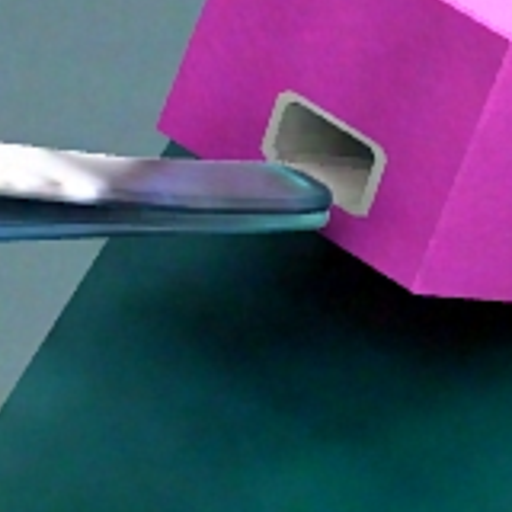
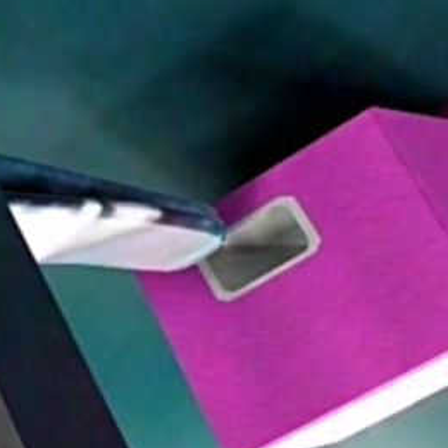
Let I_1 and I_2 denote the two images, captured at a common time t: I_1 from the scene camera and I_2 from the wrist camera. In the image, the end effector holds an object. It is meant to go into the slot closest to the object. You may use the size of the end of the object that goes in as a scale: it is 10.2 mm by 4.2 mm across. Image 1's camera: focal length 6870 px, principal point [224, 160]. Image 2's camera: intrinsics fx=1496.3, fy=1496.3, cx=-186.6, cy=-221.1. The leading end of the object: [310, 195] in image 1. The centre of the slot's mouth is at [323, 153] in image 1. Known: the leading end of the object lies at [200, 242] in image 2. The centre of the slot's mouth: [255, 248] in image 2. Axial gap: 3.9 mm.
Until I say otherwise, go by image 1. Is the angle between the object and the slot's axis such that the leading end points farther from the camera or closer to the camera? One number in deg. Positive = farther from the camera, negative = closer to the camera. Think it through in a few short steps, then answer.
Leading end at [310, 195]
30 mm back along its center line: [56, 190]
If it were straight, that would be at [68, 172]
The difference has a component of 11.1 px farther from the camera
At about 9.09 px/mm, that's 11.1 / 9.09 = 1.2 mm
Its back end leans asin(1.2 / 30) = 2° that way, so its leading end points closer to the camera
Final answer: -2
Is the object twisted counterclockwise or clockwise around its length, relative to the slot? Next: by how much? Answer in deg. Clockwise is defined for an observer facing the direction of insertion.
counterclockwise, 3°
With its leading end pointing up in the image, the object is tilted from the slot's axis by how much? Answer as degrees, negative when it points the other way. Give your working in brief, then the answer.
Leading end at [310, 195]
30 mm back along its center line: [56, 190]
If it were straight, that would be at [68, 172]
The difference has a component of 19.4 px down in the image
At about 12.4 px/mm, that's 19.4 / 12.4 = 1.6 mm
Its back end leans asin(1.6 / 30) = 3° that way, so its leading end points up in the image
Final answer: +3
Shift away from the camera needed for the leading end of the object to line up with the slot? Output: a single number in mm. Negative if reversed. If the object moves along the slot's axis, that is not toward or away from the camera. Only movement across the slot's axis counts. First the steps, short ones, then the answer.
Image 1: leading end at [310, 195], slot at [323, 153]
Image 2: leading end at [200, 242], slot at [255, 248]
Let g be the gap along the axis, d the offset away from image 1's camera, and s the offset downward in image 1
s ≈ 3.6 mm
In image 1 it looks 0.7 mm out along the axis: 0.65 g + 0.76 d = 0.7
In image 2 it looks 5.5 mm out along the axis: 0.42 g - 0.62 d + 0.66 s = 5.5
Solving: g = 3.9 mm, d = -2.4 mm
Final answer: +2.4
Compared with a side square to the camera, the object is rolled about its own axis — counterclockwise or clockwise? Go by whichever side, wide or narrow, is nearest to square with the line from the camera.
clockwise
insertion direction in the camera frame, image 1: [0.66, 0.07, 0.75]
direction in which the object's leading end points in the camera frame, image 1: [0.69, 0.02, 0.72]
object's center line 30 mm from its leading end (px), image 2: [45, 221]
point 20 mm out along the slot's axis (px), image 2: [165, 250]
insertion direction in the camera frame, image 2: [0.65, 0.22, 0.73]
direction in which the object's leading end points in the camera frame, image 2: [0.66, 0.28, 0.70]
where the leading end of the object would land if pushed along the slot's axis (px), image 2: [217, 242]
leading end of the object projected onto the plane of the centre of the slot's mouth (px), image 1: [340, 198]
